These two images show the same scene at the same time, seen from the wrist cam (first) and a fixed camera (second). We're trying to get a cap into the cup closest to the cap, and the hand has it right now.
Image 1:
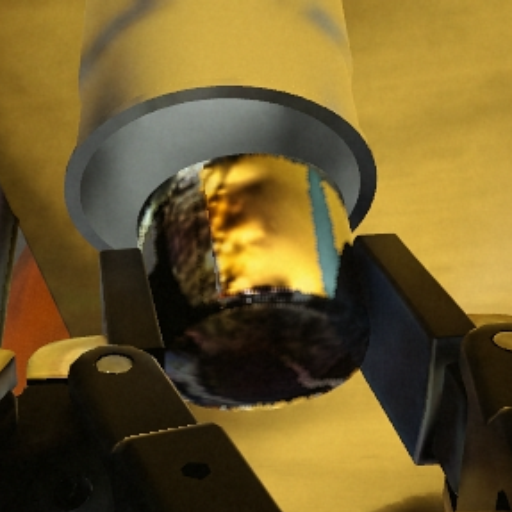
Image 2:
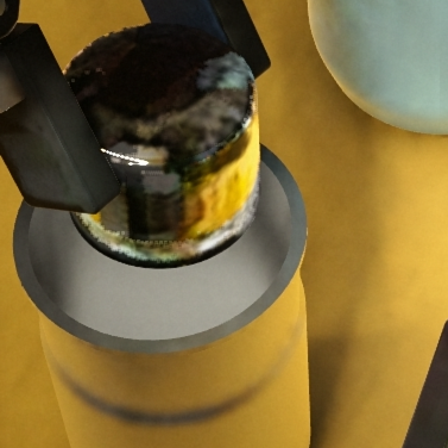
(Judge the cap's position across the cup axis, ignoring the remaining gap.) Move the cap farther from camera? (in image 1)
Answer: Yes
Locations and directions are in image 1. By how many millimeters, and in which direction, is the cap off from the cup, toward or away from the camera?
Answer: 0.8 mm toward the camera
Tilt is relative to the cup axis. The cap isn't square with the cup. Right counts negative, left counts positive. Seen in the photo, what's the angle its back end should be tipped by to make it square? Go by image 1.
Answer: 3.3°
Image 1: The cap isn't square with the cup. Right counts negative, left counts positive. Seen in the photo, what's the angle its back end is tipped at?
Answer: -3.3°
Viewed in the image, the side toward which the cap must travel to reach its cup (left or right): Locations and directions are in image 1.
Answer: Left
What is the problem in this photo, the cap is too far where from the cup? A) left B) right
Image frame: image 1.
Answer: B
